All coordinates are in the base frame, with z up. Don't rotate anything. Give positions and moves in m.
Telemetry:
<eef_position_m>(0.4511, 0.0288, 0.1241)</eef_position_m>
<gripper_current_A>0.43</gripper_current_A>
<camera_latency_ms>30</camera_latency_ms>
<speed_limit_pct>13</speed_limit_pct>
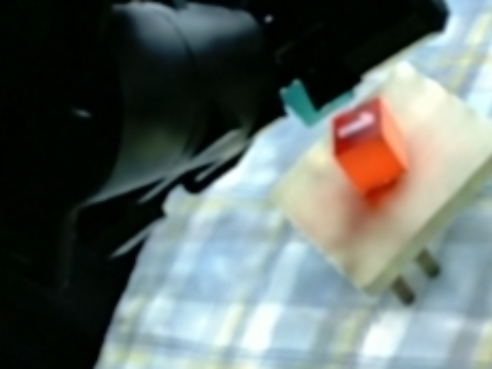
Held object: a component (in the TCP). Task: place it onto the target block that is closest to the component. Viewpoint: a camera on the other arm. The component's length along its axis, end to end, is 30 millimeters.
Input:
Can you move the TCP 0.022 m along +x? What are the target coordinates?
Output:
(0.4731, 0.0288, 0.1241)
